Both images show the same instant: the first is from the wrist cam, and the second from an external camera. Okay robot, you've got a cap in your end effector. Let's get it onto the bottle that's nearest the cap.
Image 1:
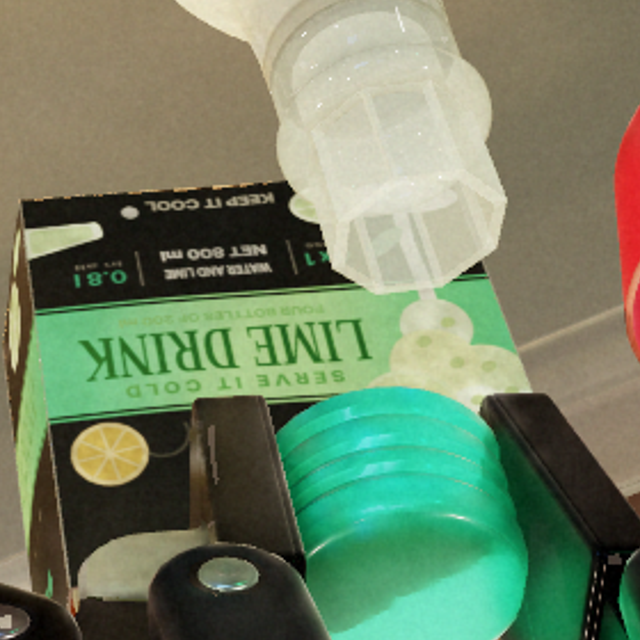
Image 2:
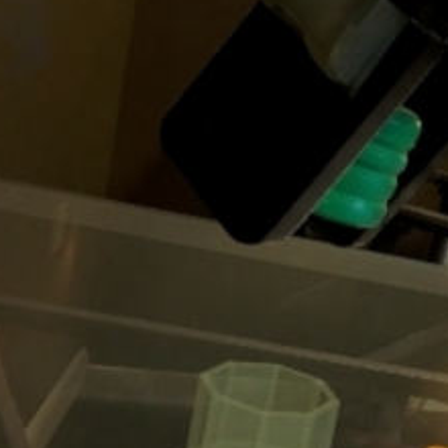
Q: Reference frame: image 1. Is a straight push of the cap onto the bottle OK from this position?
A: No. Tilt the cap's tail end 3.1 degrees to the right and 11.5 degrees away from the viewer, pivoting on its leading end. Move the cap 12 mm to the right and 3 mm toward the viewer. Then slide it straight on.
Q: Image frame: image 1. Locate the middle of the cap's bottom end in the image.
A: (376, 472)
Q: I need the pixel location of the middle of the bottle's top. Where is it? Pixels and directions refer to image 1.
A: (418, 234)
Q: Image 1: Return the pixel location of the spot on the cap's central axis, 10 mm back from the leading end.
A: (389, 544)
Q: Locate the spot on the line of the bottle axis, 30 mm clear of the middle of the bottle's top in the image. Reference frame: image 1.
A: (491, 453)
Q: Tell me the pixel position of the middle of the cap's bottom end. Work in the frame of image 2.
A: (298, 193)
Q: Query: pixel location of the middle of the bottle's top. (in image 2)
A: (270, 387)
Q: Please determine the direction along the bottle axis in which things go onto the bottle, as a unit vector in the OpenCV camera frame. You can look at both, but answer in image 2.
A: [-0.21, 0.94, 0.26]
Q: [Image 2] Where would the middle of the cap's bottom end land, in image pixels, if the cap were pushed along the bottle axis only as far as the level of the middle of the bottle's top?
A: (267, 357)
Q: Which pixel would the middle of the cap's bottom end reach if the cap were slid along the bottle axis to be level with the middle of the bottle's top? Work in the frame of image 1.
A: (323, 284)
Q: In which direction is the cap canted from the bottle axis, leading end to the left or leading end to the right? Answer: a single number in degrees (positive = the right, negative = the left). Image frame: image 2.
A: -11.8
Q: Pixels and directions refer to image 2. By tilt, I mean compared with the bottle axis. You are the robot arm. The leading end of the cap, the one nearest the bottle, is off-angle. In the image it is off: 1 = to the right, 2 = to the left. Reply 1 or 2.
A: 2
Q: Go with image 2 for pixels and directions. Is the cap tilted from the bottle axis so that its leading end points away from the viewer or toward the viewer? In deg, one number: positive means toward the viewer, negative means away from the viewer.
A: 1.2
